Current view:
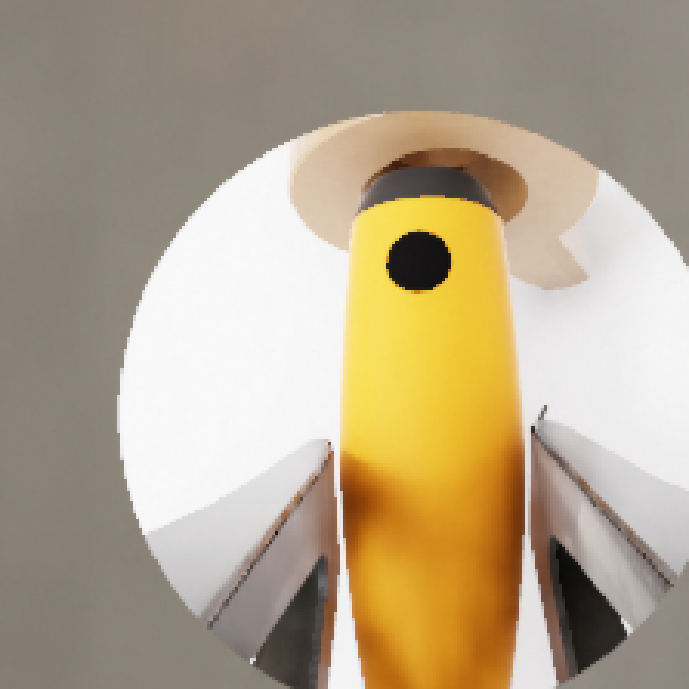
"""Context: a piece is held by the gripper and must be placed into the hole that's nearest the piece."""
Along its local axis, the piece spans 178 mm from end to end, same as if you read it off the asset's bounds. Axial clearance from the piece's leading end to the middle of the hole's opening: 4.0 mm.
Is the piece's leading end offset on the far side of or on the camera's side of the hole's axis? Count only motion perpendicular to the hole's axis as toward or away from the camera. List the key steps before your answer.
Leading end at (425, 189), hole at (443, 200)
Gap along the axis ≈ 4.0 mm
Pushed straight in, it lands at (425, 166)
Its miss has a component of 34.1 px towards the camera
Scale that way ≈ 3.4 px/mm
Offset = 34.1 / 3.4 = 10.0 mm
Final answer: Camera's side
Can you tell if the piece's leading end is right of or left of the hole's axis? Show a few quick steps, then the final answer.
Leading end at (425, 189), hole at (443, 200)
Gap along the axis ≈ 4.0 mm
Pushed straight in, it lands at (425, 166)
Its miss has a component of 17.5 px left
Scale that way ≈ 6.32 px/mm
Offset = 17.5 / 6.32 = 2.8 mm
Final answer: Left
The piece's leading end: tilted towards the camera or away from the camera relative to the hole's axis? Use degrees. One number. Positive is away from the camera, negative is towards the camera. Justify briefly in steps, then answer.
If it were straight, the piece would be seen about 59° from end-on
It's seen about 65° from end-on
Its back end leans 65 - 59 = 6° away from the camera, so its leading end points towards the camera
Final answer: -6
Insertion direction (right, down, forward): [-0.02, -0.94, 0.33]
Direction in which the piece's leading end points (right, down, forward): [-0.02, -0.97, 0.23]
